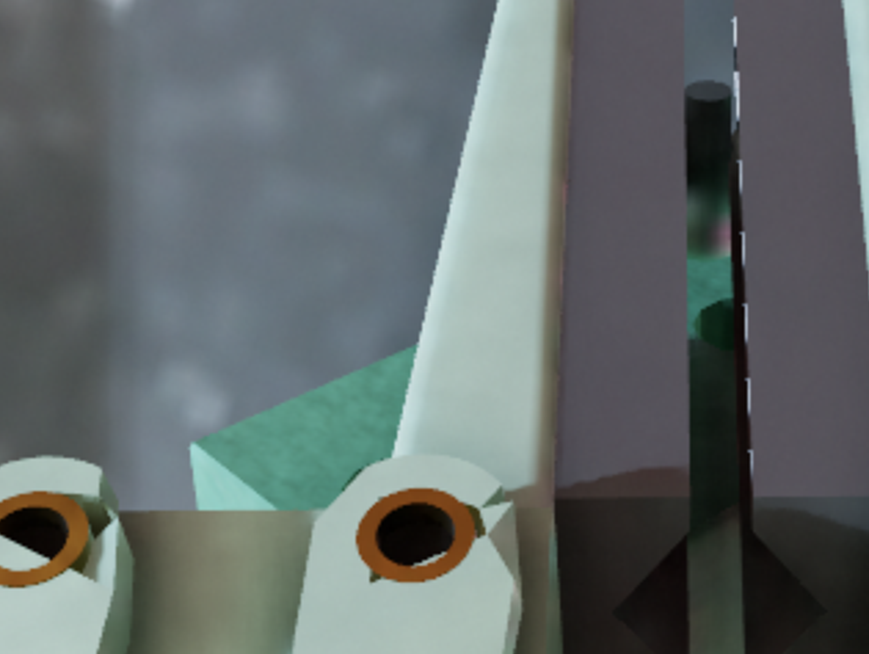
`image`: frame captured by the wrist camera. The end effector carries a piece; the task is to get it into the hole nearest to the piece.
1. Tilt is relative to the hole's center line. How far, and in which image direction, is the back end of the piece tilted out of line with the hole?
1.8° to the right
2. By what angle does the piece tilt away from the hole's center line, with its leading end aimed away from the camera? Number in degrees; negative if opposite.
+0.4
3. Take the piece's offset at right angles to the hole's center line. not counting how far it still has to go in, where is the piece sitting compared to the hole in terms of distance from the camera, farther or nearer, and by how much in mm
farther, 5.2 mm
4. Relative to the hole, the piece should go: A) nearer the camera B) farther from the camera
A
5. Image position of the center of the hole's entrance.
x=747, y=324
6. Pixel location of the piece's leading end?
x=704, y=247
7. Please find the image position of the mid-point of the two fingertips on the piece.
x=707, y=80
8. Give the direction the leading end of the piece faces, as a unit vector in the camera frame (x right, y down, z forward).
[-0.03, 0.89, 0.46]
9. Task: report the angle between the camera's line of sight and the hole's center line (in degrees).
58.9
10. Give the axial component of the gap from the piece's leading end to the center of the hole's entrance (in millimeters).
3.9
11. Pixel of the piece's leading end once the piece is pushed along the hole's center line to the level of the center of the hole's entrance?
x=704, y=290
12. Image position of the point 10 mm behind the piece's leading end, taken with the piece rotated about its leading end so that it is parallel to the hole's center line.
x=703, y=132
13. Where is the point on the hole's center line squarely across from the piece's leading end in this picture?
x=747, y=280
